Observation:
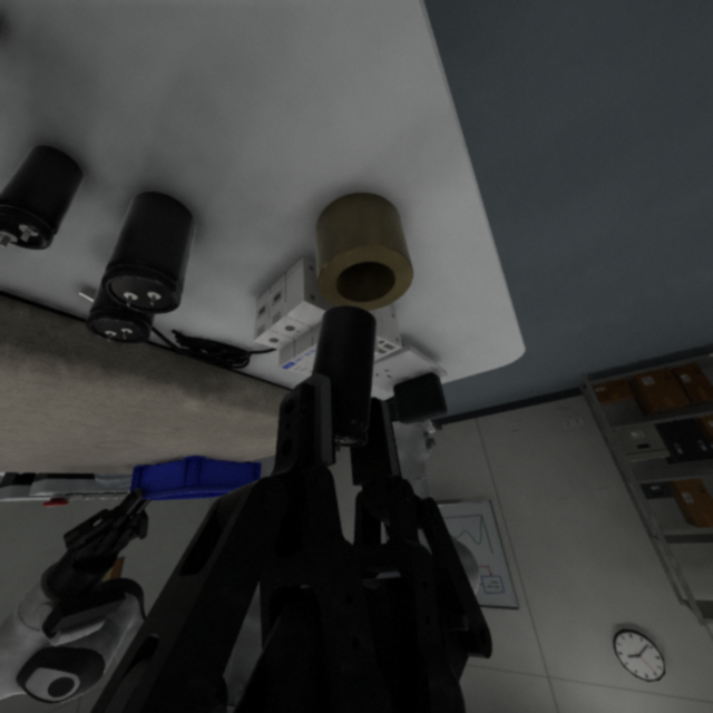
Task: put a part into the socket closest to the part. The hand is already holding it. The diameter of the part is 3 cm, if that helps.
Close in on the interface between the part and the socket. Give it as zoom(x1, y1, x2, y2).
zoom(180, 190, 470, 480)
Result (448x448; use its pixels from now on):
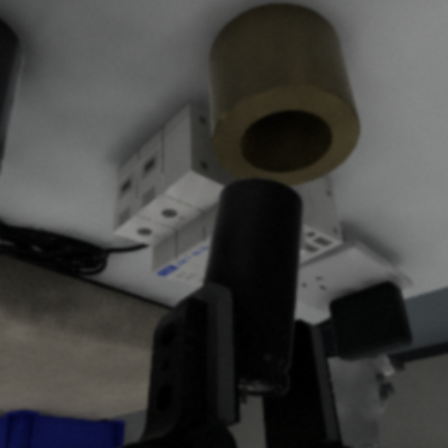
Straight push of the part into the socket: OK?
No. Swing the part's back end 11° right, pivoting on its leading end. Move the part 11.2 mm right and 4.1 mm to the near side. Then slide it straight in.
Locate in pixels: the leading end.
(261, 201)
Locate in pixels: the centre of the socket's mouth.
(286, 144)
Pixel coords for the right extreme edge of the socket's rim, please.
(332, 138)
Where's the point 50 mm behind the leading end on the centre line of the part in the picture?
(243, 341)
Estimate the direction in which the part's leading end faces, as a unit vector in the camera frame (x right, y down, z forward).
[0.10, -0.90, 0.42]
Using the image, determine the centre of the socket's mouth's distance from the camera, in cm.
16.9 cm
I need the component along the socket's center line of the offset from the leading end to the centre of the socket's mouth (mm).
20.3 mm
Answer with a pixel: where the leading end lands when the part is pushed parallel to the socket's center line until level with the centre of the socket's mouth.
(257, 155)
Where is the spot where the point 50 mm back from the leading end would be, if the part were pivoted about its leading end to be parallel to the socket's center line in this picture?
(275, 340)
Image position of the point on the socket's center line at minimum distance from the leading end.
(293, 190)
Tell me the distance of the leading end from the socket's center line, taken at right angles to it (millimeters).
11.9 mm
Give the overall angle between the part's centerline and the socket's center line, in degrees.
11°
